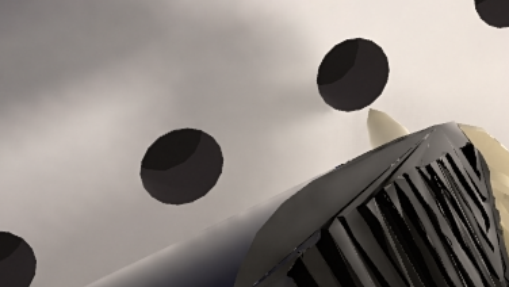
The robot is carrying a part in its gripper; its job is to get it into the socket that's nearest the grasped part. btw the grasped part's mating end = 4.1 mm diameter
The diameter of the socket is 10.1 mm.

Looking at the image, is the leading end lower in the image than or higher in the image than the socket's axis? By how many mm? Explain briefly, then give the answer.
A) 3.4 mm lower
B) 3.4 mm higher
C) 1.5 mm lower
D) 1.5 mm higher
Leading end at (369, 108), socket at (353, 75)
Gap along the axis ≈ 3.8 mm
Pushed straight in, it lands at (358, 98)
Its miss has a component of 23.9 px down in the image
Scale that way ≈ 7.07 px/mm
Offset = 23.9 / 7.07 = 3.4 mm
Answer: A

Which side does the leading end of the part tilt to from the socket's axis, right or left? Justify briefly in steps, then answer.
Leading end at (369, 108)
10 mm back along its center line: (388, 139)
If it were straight, that would be at (401, 135)
The difference has a component of 12.2 px left
At about 7.72 px/mm, that's 12.2 / 7.72 = 1.6 mm
Its rear end leans asin(1.6 / 10) = 9° that way, so its leading end points right
Answer: right

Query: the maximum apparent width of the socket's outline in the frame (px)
79

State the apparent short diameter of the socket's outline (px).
67

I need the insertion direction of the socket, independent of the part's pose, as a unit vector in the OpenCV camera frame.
[-0.47, -0.27, 0.84]

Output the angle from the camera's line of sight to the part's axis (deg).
27

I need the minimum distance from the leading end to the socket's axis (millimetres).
3.4
